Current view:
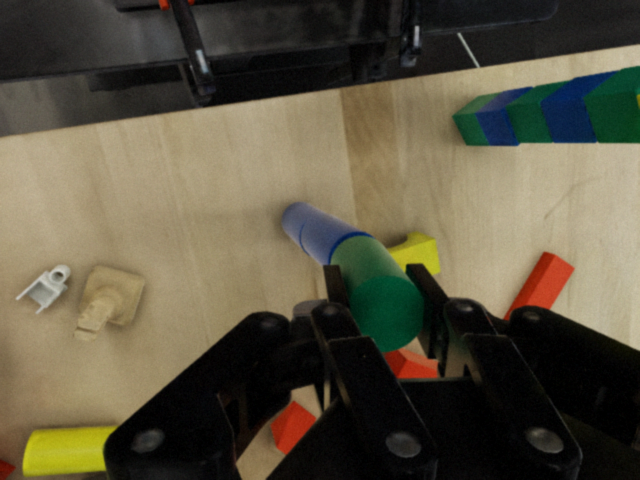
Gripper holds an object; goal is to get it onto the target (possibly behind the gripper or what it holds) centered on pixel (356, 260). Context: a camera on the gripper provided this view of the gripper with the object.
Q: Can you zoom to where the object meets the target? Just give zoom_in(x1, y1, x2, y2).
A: zoom_in(310, 170, 490, 350)
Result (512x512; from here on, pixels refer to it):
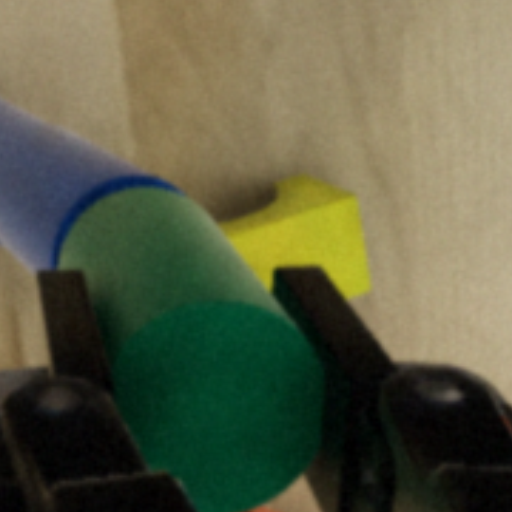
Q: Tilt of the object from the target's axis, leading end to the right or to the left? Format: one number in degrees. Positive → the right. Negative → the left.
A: 13
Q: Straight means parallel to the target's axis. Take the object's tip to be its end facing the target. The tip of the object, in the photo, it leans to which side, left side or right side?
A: right
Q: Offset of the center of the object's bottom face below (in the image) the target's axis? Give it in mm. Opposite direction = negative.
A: 0.3
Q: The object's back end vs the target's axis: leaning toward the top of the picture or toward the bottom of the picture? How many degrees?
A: 1° down
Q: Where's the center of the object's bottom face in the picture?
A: (142, 268)
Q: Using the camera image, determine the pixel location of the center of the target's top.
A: (131, 256)
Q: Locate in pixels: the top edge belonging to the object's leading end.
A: (144, 185)
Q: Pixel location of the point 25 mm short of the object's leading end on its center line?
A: (166, 318)
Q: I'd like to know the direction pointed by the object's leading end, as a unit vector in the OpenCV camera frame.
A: [-0.06, -0.25, 0.97]
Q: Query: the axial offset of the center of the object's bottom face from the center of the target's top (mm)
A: 6.5
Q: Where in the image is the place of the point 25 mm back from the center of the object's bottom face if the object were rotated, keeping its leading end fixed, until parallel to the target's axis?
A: (202, 313)
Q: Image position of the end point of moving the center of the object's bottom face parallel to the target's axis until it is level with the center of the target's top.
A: (128, 258)
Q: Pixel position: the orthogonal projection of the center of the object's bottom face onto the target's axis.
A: (144, 266)
